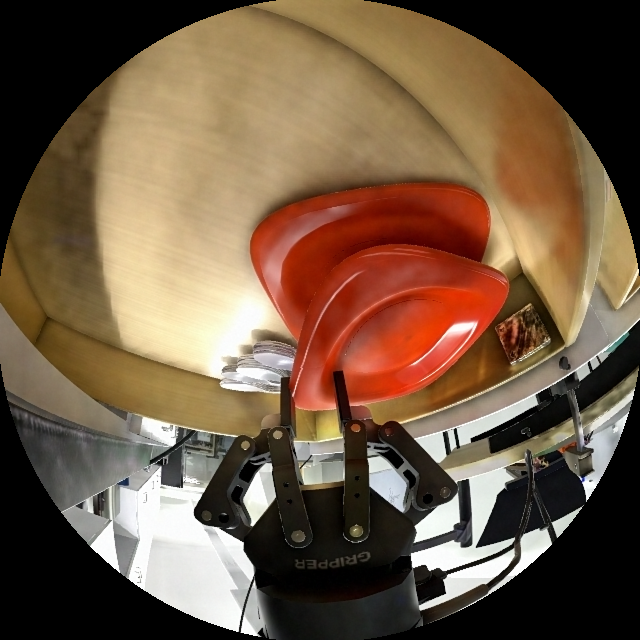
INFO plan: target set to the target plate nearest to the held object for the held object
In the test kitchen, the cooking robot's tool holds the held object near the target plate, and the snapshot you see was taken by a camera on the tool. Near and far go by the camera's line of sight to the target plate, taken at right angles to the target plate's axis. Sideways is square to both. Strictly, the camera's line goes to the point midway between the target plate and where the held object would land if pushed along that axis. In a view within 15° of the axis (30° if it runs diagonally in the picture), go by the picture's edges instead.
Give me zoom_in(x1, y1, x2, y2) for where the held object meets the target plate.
zoom_in(250, 140, 580, 470)
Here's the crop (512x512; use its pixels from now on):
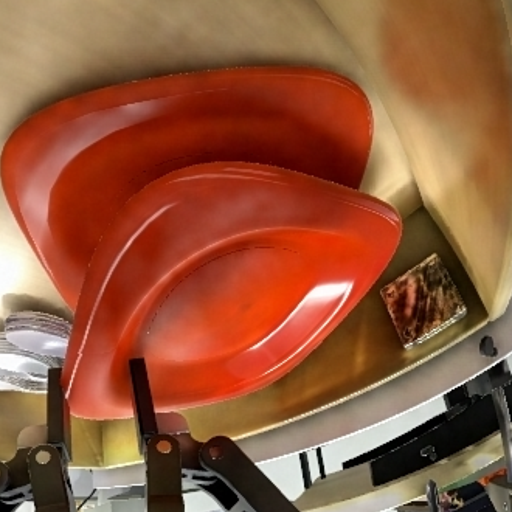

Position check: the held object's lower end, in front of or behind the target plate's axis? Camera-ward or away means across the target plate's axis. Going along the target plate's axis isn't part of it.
Behind

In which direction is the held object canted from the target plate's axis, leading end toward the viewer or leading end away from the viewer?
Away

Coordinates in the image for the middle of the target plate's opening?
[205, 243]

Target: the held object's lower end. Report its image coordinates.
[230, 311]

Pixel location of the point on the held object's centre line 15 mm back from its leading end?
[244, 337]

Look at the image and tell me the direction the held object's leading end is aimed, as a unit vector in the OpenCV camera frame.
[-0.22, -0.72, 0.66]

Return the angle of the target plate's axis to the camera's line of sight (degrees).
51°

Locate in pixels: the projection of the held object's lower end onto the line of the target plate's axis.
[220, 294]

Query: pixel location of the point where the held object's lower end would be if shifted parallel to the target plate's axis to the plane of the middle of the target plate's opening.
[216, 262]
